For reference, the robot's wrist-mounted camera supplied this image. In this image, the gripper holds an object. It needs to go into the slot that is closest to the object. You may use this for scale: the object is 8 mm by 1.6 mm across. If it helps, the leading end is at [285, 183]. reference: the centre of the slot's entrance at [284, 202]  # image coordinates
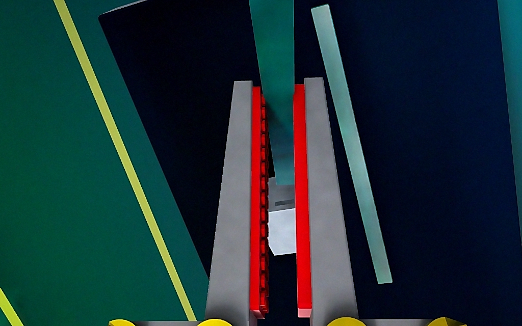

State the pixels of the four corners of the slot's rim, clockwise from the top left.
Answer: [275, 201], [293, 199], [293, 203], [274, 206]
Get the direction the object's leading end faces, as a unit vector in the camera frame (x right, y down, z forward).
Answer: [0.07, 0.28, 0.96]
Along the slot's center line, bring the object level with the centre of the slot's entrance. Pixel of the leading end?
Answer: [294, 201]
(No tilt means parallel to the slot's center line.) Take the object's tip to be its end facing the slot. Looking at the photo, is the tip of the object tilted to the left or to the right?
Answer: To the left.
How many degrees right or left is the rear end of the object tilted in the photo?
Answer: 4° right.
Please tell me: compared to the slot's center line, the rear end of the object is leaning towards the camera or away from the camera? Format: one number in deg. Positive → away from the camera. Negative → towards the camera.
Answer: -33
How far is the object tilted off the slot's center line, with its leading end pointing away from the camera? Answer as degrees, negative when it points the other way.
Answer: 33
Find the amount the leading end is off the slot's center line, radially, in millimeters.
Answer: 4.6
